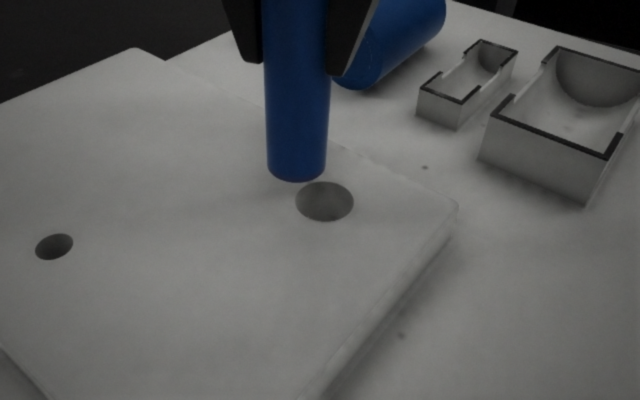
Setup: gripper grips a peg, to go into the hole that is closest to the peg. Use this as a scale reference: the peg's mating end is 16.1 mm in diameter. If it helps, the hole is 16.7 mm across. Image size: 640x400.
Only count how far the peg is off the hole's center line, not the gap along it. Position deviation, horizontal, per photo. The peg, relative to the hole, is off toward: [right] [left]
Left
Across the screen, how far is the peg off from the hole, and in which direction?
8.0 mm to the left
